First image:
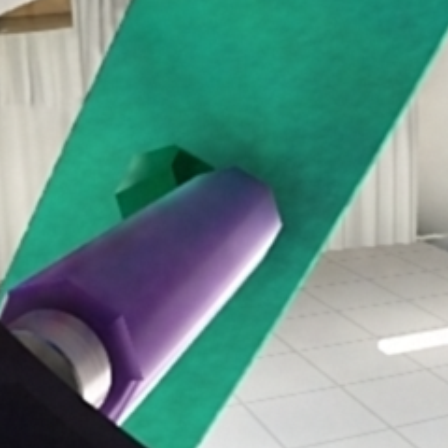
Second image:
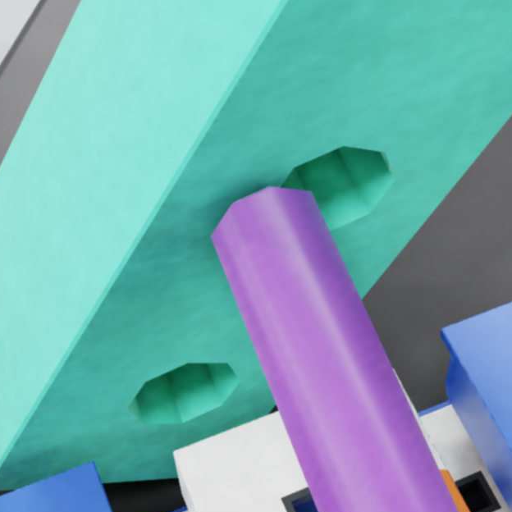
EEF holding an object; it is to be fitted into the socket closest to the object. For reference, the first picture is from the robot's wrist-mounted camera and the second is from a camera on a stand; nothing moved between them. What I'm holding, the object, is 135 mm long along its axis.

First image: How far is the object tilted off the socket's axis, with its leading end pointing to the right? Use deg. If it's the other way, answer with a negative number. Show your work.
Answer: Leading end at (232, 215)
50 mm back along its center line: (139, 294)
If it were straight, that would be at (141, 293)
The difference has a component of 2.2 px to the left
At about 7.02 px/mm, that's 2.2 / 7.02 = 0.3 mm
Its tail end leans asin(0.3 / 50) = 0° that way
Answer: 0

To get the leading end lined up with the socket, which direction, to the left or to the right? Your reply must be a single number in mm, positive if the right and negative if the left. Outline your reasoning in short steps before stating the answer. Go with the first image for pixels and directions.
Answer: Leading end at (232, 215), socket at (169, 202)
Gap along the axis ≈ 2.8 mm
Pushed straight in, it lands at (236, 212)
Its miss has a component of 66.7 px to the right
Scale that way ≈ 5.0 px/mm
Offset = 66.7 / 5.0 = 13.3 mm
Answer: -13.3

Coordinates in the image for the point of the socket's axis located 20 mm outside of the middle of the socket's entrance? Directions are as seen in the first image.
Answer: (133, 225)

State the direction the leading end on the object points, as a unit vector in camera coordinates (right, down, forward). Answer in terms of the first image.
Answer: [0.38, -0.29, 0.88]

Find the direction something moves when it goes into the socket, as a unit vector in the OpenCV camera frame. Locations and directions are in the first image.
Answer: [0.37, -0.29, 0.88]

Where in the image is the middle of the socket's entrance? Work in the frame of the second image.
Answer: (333, 191)

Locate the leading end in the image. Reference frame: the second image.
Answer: (264, 218)

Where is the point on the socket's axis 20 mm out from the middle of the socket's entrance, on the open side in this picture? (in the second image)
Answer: (375, 282)

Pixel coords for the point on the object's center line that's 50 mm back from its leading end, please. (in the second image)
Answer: (373, 475)

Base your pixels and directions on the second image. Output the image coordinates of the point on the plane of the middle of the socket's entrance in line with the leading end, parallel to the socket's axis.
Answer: (259, 206)

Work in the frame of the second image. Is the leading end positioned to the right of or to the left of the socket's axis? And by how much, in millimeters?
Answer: left, 12.5 mm

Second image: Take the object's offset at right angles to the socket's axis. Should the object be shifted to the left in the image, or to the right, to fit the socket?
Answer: It should be shifted to the right.

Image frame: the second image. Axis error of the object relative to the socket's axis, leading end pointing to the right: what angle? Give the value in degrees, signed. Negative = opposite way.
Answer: 0
